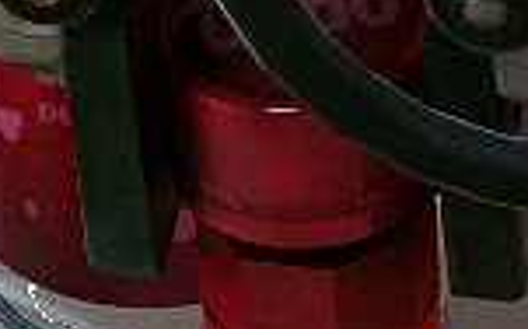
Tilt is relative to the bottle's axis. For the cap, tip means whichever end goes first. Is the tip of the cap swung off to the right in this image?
Yes.
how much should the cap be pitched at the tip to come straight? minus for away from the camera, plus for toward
+4°
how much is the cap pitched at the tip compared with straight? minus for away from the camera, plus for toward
-4°
